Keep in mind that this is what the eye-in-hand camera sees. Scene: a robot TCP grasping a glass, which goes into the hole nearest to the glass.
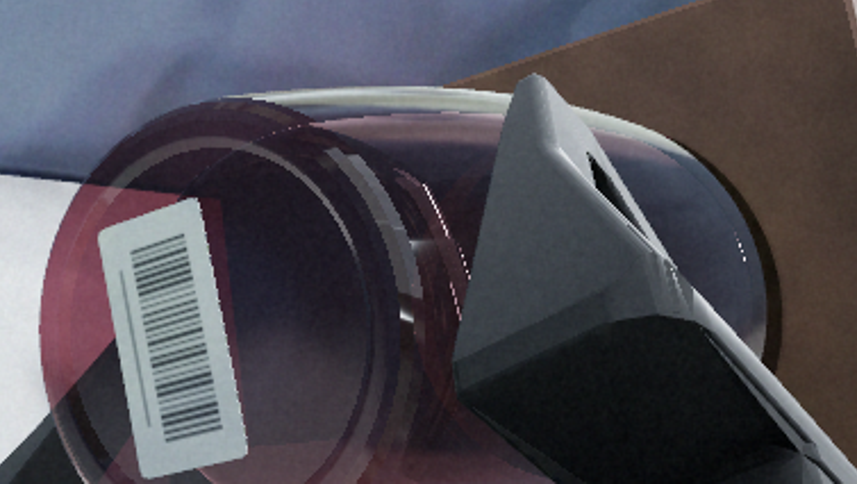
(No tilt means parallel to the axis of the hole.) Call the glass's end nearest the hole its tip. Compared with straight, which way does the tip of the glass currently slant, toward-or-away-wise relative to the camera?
Away from the camera
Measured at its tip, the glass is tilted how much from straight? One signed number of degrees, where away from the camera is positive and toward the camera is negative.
+7°
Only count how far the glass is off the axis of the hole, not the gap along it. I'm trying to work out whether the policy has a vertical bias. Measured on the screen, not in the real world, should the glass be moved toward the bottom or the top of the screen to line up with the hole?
Bottom
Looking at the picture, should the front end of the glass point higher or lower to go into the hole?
lower
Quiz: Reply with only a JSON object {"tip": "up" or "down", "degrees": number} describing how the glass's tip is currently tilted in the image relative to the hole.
{"tip": "up", "degrees": 2}
